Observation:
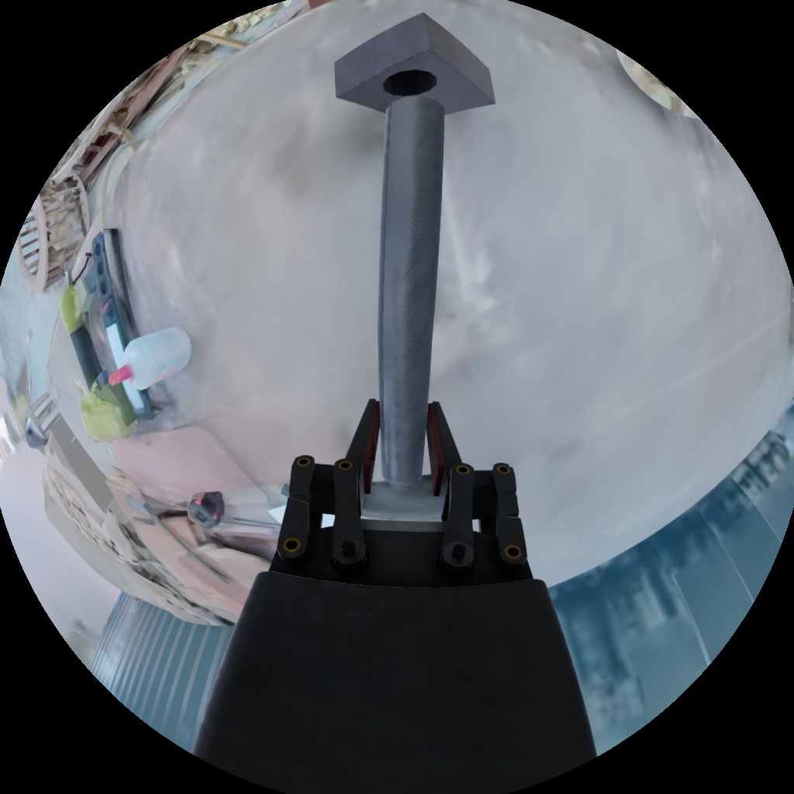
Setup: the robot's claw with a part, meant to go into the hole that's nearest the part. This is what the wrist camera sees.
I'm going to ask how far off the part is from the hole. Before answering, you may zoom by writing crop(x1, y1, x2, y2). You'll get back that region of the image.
crop(250, 0, 560, 310)
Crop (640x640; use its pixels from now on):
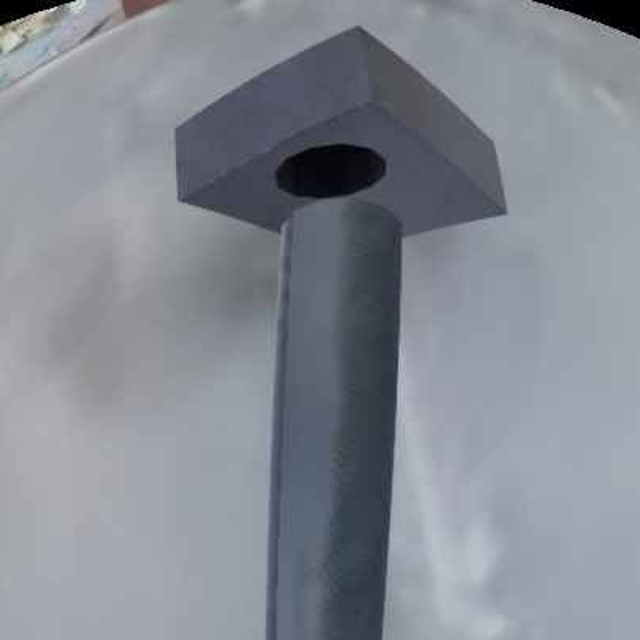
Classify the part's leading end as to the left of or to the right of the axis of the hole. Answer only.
right
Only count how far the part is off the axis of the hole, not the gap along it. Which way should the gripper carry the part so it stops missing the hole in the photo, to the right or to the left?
It should carry it to the left.
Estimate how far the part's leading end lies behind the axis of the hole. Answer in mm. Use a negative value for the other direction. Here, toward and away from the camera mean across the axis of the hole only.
-19
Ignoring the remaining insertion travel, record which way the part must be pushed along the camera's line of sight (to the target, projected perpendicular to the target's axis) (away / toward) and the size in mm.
Away, 19 mm
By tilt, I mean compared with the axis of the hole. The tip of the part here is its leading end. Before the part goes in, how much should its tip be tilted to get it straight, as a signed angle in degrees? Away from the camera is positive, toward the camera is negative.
-5°
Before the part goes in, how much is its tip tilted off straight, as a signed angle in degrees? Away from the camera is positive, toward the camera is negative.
+5°
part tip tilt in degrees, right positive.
5
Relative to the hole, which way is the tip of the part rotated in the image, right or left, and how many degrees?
Right, 5 degrees
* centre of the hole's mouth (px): [330, 172]
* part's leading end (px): [342, 228]
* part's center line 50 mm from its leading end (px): [337, 361]
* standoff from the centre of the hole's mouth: 37 mm
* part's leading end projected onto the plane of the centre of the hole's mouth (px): [332, 144]
